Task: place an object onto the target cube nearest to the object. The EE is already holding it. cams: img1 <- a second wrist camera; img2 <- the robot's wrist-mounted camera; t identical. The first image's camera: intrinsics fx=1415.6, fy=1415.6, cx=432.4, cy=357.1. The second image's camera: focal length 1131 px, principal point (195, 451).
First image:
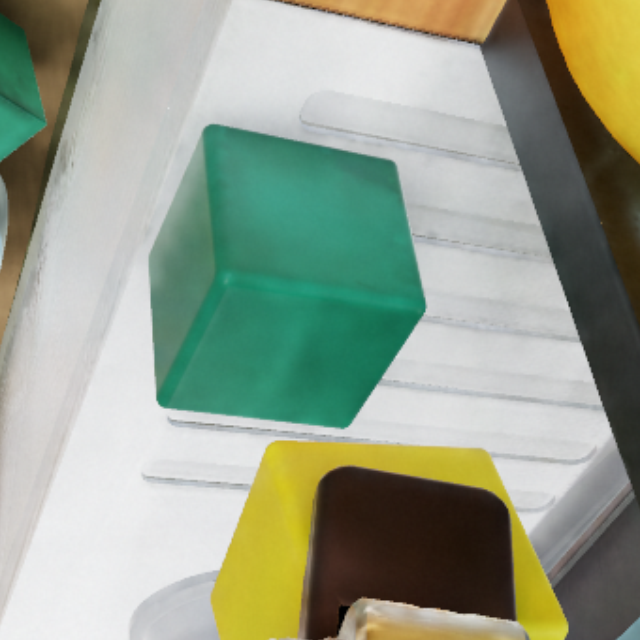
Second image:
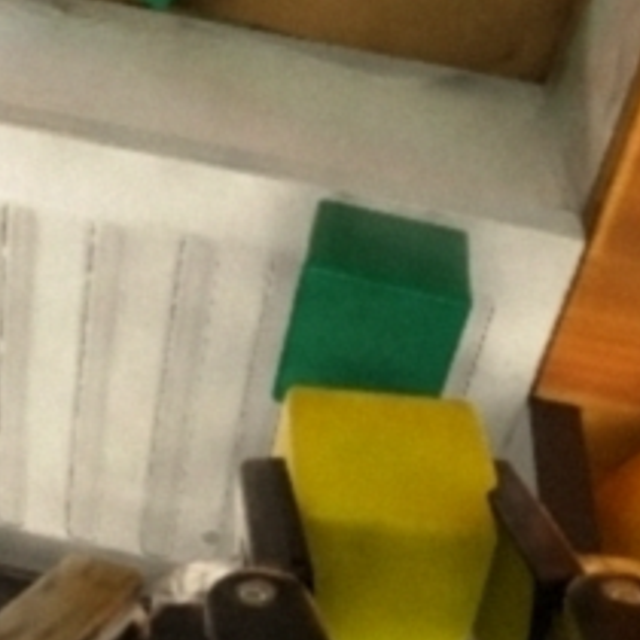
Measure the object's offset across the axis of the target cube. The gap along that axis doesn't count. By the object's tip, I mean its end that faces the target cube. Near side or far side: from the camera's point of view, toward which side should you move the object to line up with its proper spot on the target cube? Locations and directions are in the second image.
Near side

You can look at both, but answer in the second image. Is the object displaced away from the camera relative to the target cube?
Yes

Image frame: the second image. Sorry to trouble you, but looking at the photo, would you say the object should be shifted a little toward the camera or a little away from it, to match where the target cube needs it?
toward

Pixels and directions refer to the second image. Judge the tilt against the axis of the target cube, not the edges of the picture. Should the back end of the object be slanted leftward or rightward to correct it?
It should be slanted leftward.

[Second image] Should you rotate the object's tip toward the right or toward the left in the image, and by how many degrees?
Toward the right, 10°

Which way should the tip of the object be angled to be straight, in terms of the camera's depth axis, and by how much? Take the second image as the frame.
Away from the camera, 5°

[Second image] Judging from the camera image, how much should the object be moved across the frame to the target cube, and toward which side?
1 mm toward the left

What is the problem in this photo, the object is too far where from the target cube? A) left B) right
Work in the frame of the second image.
B

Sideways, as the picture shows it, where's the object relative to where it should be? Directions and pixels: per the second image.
Too far right

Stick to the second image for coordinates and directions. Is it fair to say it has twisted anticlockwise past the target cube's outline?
Yes

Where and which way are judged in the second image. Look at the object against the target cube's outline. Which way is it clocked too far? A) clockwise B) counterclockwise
B
